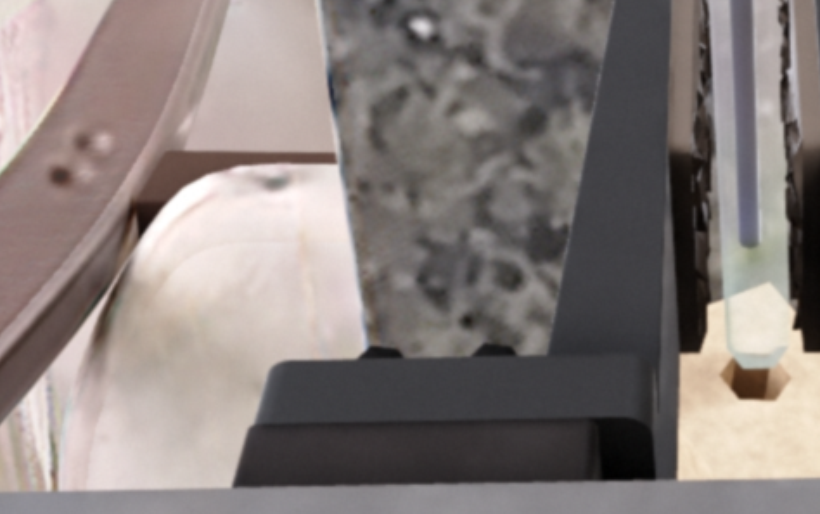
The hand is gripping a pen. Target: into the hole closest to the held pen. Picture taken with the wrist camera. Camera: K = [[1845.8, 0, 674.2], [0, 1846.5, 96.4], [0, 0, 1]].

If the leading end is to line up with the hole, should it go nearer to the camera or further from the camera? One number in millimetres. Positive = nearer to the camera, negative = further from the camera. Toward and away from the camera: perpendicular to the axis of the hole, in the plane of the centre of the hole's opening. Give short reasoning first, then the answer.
Leading end at (757, 348), hole at (755, 376)
Gap along the axis ≈ 3.7 mm
Pushed straight in, it lands at (754, 367)
Its miss has a component of 8.5 px further from the camera
Scale that way ≈ 5.71 px/mm
Offset = 8.5 / 5.71 = 1.5 mm
Final answer: 1.5

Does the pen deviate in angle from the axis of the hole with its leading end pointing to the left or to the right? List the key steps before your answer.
Leading end at (757, 348)
50 mm back along its center line: (747, 54)
If it were straight, that would be at (803, 36)
The difference has a component of 51.9 px to the left
At about 9.06 px/mm, that's 51.9 / 9.06 = 5.7 mm
Its rear end leans asin(5.7 / 50) = 7° that way, so its leading end points to the right
Final answer: Right

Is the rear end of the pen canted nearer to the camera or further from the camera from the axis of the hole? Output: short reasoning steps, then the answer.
If it were straight, the pen would be seen about 44° from end-on
It's seen about 40° from end-on
Its rear end leans 44 - 40 = 4° nearer to the camera, so its leading end points further from the camera
Final answer: Nearer

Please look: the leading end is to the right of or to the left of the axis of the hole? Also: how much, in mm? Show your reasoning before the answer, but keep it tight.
Leading end at (757, 348), hole at (755, 376)
Gap along the axis ≈ 3.7 mm
Pushed straight in, it lands at (754, 367)
Its miss has a component of 1.9 px to the left
Scale that way ≈ 7.77 px/mm
Offset = 1.9 / 7.77 = 0.2 mm
Final answer: 0.2 mm left
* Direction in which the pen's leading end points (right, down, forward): [0.05, 0.74, 0.67]
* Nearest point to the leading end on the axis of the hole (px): (758, 356)
